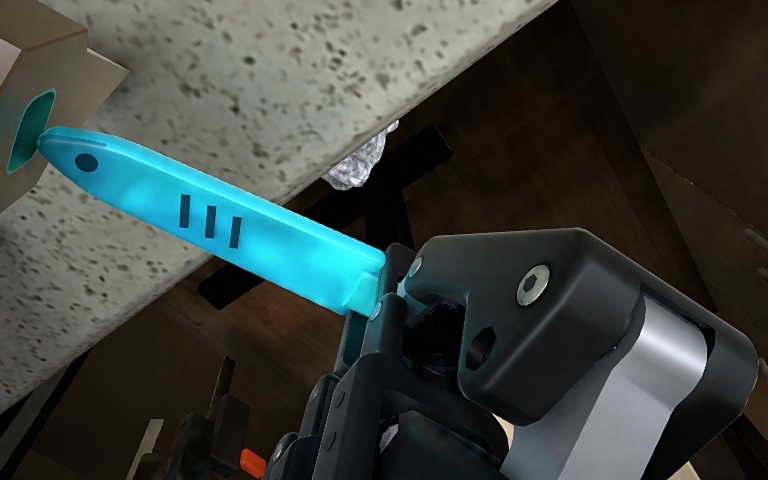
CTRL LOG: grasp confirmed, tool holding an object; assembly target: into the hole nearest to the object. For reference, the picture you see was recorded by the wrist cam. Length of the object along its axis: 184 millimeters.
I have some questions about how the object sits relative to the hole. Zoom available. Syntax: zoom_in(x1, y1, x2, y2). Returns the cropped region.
zoom_in(0, 30, 340, 370)
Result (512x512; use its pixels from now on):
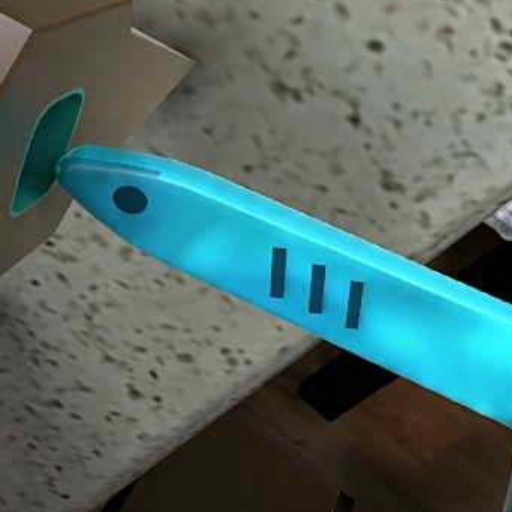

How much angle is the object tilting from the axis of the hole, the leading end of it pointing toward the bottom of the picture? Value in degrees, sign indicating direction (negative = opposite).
1

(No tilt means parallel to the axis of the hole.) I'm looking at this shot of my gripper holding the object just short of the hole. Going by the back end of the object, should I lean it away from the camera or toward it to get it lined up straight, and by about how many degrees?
Toward the camera, 2°

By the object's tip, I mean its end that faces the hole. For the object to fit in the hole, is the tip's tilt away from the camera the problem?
No

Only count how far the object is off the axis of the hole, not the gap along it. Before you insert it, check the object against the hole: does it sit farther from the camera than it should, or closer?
Closer

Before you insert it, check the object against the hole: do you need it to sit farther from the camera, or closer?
Farther
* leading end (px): (61, 160)
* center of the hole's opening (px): (47, 153)
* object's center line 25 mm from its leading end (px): (218, 233)
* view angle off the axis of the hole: 73°
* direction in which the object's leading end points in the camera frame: [-0.83, -0.43, -0.37]
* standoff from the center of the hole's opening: 2.8 mm
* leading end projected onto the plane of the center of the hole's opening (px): (43, 151)
